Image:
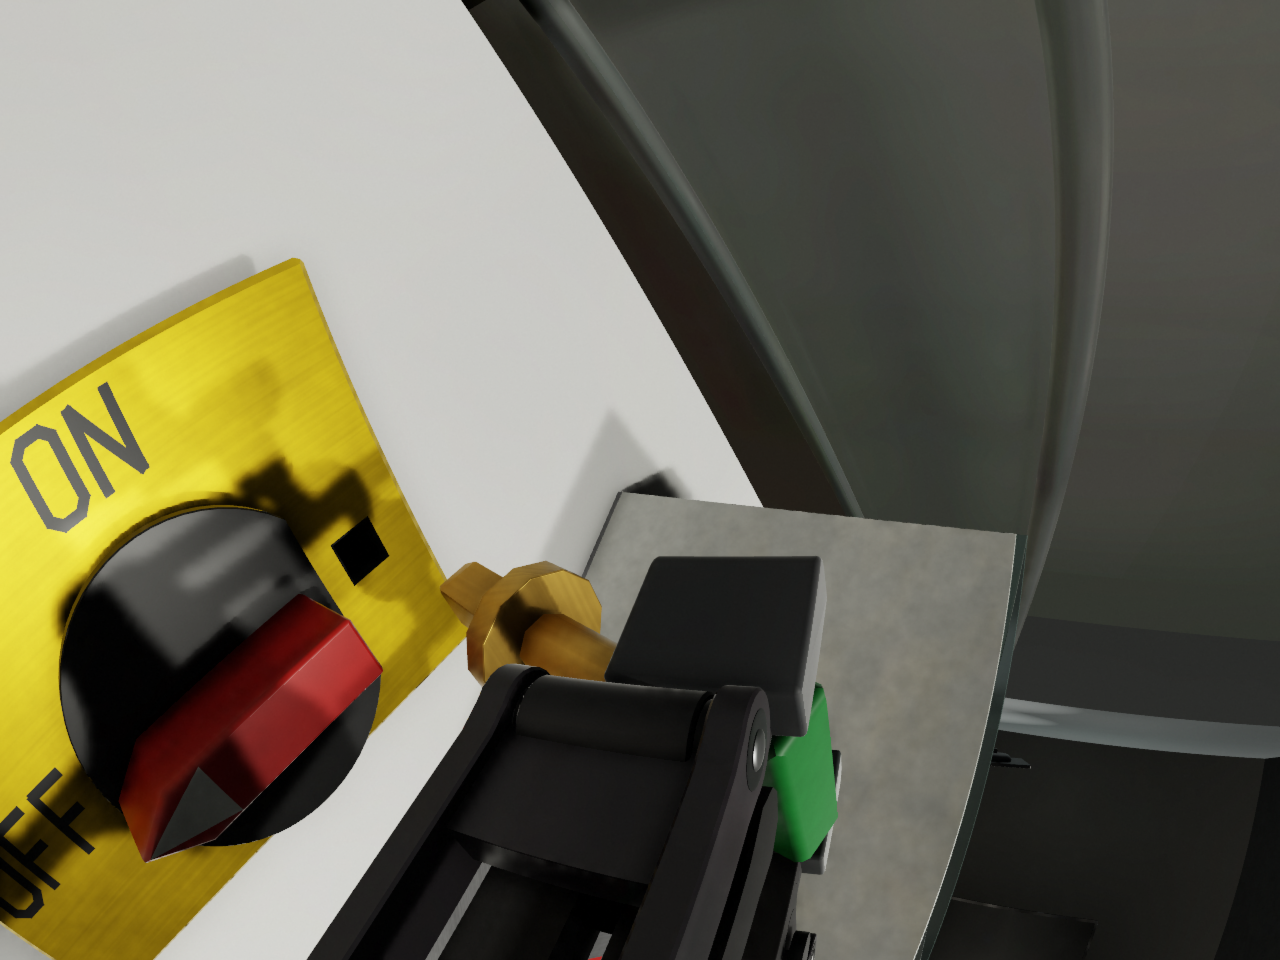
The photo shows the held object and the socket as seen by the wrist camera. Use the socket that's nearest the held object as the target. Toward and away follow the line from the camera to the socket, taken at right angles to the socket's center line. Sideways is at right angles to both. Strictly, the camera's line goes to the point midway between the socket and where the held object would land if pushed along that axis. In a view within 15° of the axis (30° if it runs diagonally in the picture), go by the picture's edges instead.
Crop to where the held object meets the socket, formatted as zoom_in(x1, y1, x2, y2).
zoom_in(200, 430, 550, 780)
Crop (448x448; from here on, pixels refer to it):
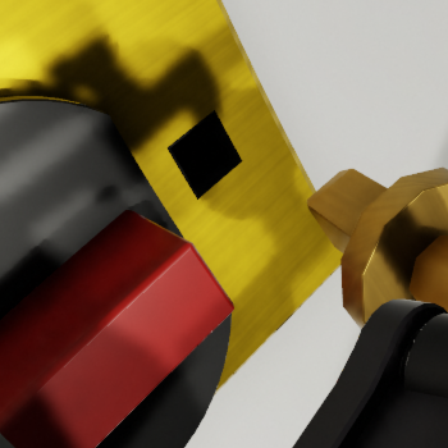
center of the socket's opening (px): (205, 154)
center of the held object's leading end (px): (333, 201)
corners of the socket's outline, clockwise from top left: (170, 148), (213, 114), (239, 160), (198, 195)
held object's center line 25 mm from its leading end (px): (434, 266)
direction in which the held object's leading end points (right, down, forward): [-0.72, -0.20, 0.67]
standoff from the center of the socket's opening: 36 mm
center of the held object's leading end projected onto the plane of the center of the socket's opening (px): (212, 161)

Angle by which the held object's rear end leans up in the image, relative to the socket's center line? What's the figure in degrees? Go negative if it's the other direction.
-10

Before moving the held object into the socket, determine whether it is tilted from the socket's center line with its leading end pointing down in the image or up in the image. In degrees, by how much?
up, 10 deg

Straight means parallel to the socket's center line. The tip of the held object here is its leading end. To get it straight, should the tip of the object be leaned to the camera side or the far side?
Lean it 5° to the camera side.

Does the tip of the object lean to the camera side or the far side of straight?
It leans to the far side, by 5°.

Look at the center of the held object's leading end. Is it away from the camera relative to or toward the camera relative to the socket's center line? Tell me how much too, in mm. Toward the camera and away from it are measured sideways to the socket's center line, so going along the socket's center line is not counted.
away, 2 mm

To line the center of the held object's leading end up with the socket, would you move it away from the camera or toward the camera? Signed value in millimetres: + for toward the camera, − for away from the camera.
2

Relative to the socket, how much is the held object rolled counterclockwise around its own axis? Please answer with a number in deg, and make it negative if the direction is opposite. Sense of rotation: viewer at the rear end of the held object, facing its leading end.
5

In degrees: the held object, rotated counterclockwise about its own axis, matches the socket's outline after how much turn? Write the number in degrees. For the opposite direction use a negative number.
-5
